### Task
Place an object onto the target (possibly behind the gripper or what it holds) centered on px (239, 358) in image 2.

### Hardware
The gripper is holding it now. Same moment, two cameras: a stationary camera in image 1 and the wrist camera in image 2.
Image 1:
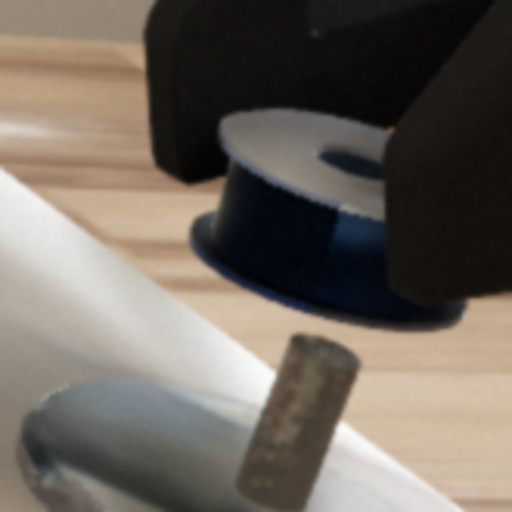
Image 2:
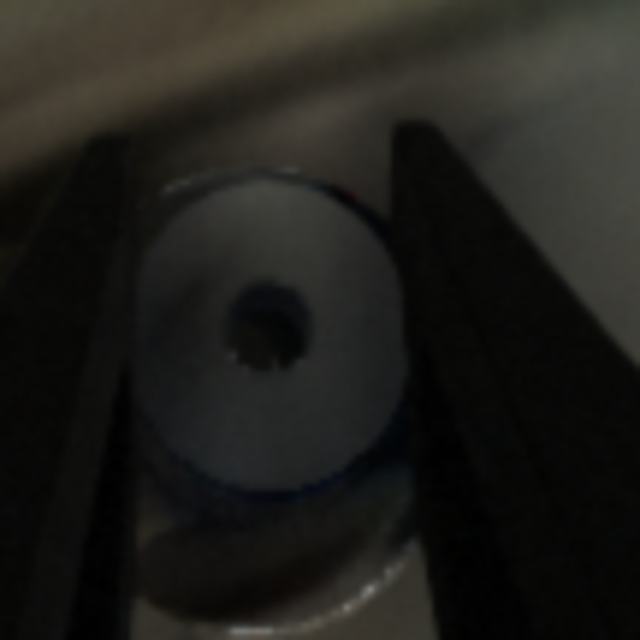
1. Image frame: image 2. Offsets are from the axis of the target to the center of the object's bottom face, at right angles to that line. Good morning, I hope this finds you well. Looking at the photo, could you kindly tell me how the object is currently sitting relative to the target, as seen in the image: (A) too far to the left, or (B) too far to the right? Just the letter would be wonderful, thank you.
B

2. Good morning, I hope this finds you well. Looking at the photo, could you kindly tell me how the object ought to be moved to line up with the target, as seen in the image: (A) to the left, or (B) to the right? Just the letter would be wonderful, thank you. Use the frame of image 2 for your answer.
A

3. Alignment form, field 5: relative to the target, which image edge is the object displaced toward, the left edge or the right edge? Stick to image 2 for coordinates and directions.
Right edge

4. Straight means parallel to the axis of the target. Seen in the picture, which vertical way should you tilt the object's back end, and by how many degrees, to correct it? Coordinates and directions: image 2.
Down, 2°

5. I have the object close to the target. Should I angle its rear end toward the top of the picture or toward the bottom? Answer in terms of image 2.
Bottom

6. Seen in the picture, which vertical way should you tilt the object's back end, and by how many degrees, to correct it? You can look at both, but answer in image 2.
Down, 2°

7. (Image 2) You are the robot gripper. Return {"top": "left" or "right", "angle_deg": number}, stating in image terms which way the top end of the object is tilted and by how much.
{"top": "right", "angle_deg": 4}

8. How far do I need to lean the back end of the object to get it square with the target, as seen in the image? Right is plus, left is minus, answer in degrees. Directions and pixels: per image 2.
-4°

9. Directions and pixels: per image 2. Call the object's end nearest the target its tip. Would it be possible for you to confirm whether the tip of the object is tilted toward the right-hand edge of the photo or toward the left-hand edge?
It is tilted toward the left-hand edge.
